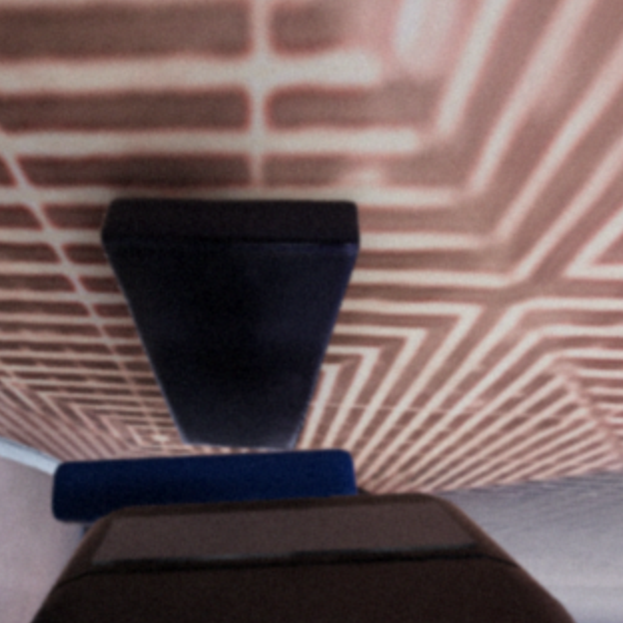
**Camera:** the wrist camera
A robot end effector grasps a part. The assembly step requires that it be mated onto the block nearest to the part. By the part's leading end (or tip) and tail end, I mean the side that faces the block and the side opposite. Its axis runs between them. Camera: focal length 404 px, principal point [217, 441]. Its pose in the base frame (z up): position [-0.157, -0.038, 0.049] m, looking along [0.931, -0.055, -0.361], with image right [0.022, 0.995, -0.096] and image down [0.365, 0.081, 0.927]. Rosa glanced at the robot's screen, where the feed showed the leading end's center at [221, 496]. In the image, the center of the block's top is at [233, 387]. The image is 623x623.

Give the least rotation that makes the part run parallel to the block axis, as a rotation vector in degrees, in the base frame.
[7, -7, 0]

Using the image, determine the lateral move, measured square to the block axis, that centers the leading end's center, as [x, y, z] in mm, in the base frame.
[4.4, 0.7, 0.0]

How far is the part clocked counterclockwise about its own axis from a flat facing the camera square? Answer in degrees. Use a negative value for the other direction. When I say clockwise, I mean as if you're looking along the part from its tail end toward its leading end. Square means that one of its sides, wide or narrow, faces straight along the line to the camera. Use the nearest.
+3

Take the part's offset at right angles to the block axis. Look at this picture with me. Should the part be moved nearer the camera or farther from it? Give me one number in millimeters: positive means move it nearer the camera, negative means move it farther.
-4.4 mm

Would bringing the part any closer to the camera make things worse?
Yes

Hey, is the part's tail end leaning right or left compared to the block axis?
Right

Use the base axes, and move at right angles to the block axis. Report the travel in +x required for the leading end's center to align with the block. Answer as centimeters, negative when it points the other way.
+0.44

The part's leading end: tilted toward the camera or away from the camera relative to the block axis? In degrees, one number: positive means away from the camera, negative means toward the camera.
-7

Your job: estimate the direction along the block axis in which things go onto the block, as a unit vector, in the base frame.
[0.00, 0.00, -1.00]

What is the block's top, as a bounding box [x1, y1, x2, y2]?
[95, 237, 363, 453]

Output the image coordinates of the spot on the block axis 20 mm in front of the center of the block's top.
[229, 433]

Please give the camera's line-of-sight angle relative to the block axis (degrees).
61°

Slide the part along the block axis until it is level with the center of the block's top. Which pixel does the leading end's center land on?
[232, 382]
